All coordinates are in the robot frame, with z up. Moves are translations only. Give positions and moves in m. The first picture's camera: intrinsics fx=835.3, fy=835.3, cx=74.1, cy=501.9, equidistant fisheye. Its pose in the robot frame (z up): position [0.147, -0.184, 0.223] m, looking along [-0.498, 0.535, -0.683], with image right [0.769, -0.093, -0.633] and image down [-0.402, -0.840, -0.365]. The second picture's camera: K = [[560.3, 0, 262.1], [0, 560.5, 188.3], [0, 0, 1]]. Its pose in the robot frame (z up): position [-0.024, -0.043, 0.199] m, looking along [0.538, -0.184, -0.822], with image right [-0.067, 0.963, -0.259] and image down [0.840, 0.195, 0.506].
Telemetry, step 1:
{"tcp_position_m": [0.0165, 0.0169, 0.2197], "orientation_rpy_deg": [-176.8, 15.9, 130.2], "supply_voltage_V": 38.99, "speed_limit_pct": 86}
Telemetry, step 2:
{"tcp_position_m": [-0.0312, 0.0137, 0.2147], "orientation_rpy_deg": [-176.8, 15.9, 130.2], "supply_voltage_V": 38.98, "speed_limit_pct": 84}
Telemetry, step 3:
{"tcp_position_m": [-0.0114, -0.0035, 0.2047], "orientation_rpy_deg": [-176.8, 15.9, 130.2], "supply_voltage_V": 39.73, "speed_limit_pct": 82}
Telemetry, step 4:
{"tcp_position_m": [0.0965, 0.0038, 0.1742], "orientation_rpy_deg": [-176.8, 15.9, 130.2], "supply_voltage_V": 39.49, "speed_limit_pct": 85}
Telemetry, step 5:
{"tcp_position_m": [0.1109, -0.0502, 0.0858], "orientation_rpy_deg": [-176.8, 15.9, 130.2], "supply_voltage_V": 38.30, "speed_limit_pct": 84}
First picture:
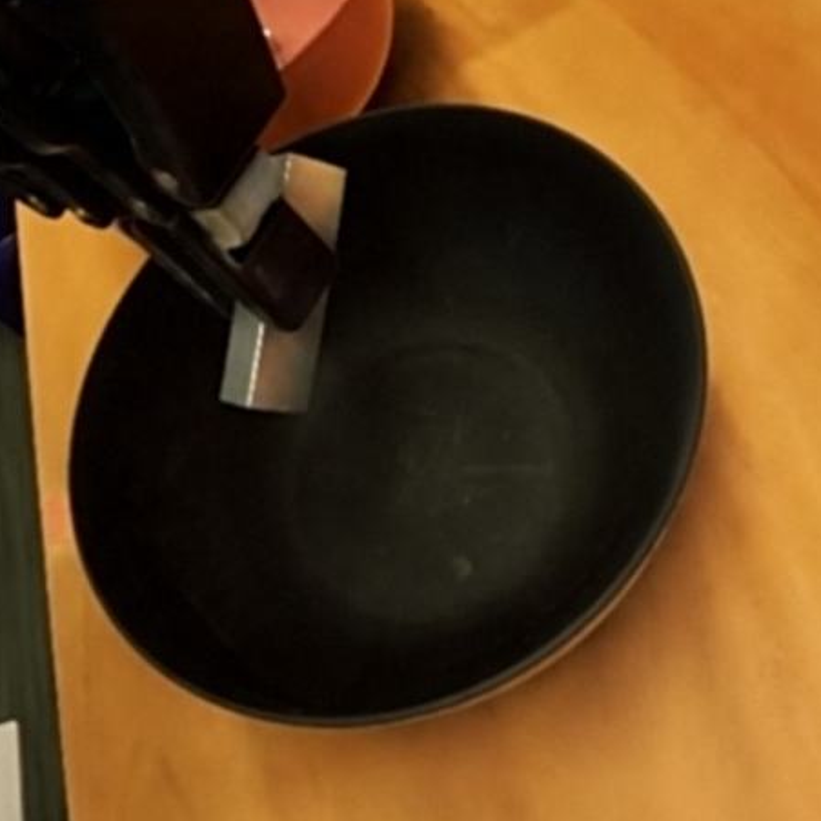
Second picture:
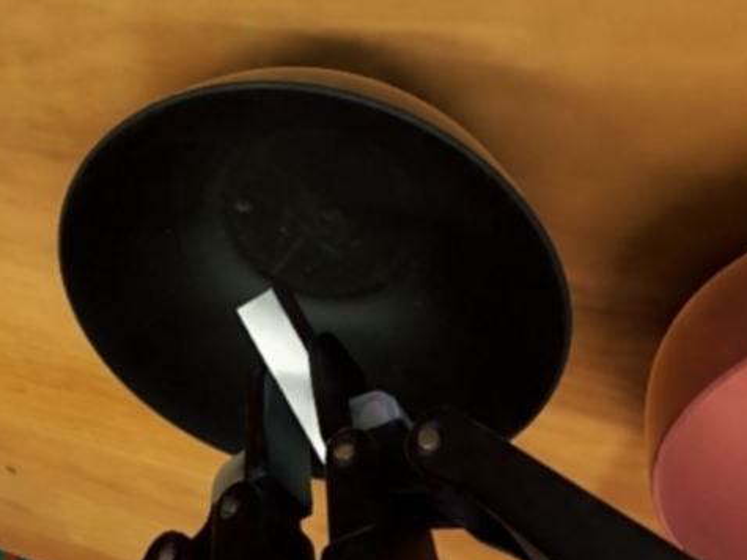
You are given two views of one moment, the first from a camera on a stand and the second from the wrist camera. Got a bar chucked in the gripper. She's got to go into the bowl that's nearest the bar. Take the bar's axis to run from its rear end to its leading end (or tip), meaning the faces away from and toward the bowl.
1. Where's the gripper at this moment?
[0.1109, -0.0502, 0.0858]

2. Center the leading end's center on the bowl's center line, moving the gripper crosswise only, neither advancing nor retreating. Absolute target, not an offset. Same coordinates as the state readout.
[0.1088, -0.0622, 0.0858]
